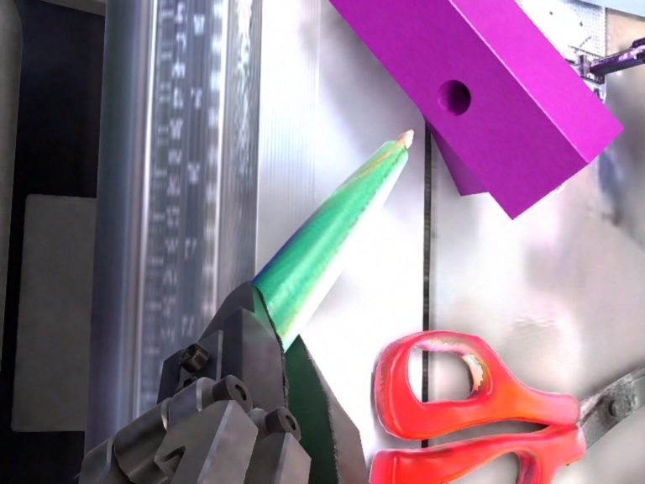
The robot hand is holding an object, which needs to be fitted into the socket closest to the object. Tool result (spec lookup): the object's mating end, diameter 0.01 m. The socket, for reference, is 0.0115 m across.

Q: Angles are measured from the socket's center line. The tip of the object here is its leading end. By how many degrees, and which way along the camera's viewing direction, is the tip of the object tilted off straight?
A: 17.1° toward the camera
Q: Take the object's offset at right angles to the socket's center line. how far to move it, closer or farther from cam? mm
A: farther, 1.3 mm
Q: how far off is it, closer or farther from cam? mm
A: closer, 1.3 mm
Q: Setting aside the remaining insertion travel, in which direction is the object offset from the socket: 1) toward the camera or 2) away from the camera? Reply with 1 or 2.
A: 1
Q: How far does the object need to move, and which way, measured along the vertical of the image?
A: 2.6 mm toward the top
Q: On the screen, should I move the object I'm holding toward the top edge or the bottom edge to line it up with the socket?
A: top
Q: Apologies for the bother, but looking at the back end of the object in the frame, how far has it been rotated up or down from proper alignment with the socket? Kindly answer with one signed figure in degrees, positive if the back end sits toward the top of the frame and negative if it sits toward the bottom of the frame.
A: -18.0°
